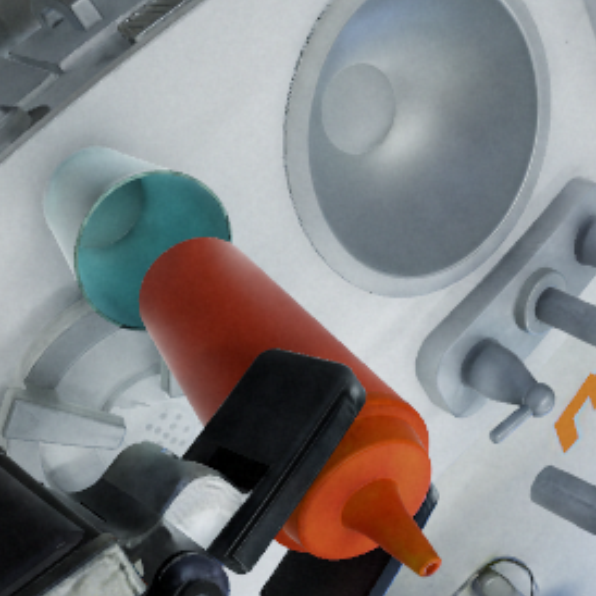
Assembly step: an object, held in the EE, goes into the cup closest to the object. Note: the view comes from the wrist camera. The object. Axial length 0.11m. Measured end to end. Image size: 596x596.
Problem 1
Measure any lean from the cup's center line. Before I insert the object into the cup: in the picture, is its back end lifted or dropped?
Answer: Dropped
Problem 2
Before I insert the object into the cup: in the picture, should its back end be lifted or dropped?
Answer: Lifted
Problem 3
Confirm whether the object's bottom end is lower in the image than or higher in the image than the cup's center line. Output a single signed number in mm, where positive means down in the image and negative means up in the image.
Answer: +10.0
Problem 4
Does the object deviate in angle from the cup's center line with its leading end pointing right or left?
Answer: Right
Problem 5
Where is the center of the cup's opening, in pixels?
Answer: [156, 253]
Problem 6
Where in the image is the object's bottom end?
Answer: [197, 293]
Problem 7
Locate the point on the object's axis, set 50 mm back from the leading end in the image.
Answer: [272, 386]
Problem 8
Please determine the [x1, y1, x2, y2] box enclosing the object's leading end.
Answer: [137, 235, 254, 347]
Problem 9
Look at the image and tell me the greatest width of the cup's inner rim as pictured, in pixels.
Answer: 160 px
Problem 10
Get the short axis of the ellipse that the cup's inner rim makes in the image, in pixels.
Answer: 143 px
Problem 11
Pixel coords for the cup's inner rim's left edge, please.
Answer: [78, 265]
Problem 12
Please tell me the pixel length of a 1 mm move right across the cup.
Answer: 3.4
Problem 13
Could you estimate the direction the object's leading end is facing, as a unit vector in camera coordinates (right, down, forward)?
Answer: [-0.37, -0.31, 0.88]
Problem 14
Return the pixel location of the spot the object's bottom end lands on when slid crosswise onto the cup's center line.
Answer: [168, 264]
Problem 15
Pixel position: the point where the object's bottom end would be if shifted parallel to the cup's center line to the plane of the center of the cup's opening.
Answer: [184, 282]
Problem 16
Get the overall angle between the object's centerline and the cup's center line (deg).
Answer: 5.3°
